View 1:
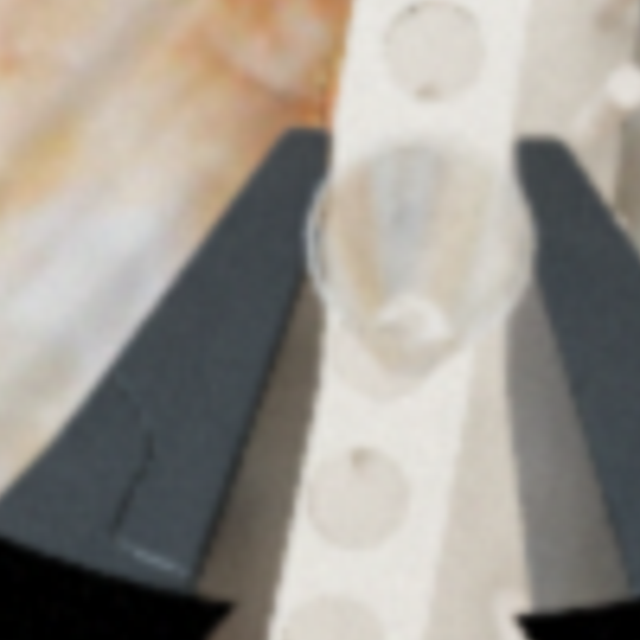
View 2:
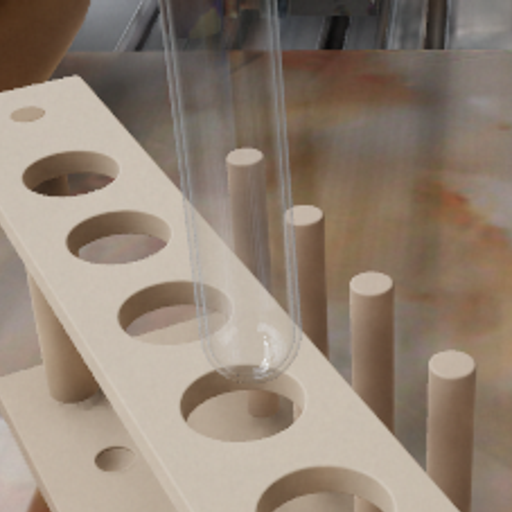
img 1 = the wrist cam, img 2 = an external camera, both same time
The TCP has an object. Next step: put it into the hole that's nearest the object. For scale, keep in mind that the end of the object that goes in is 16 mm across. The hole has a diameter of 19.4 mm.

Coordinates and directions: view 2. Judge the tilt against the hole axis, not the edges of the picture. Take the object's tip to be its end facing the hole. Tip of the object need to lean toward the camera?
No
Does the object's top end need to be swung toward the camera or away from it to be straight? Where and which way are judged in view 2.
The top end needs to be swung toward the camera.
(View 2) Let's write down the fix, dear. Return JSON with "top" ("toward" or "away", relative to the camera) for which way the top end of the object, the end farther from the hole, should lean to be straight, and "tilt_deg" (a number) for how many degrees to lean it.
{"top": "toward", "tilt_deg": 3.1}
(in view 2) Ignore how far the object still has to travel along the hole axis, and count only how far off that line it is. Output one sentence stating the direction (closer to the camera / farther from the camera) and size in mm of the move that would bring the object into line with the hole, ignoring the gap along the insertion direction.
Move it 4.6 mm closer to the camera.
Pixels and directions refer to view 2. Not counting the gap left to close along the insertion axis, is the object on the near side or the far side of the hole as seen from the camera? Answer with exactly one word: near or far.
far
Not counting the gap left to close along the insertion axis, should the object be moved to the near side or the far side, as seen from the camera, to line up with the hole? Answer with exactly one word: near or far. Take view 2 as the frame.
near
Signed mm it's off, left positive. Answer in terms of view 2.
-2.2 mm
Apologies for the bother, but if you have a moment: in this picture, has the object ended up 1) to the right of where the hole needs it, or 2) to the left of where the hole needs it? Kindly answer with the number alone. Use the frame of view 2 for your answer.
1
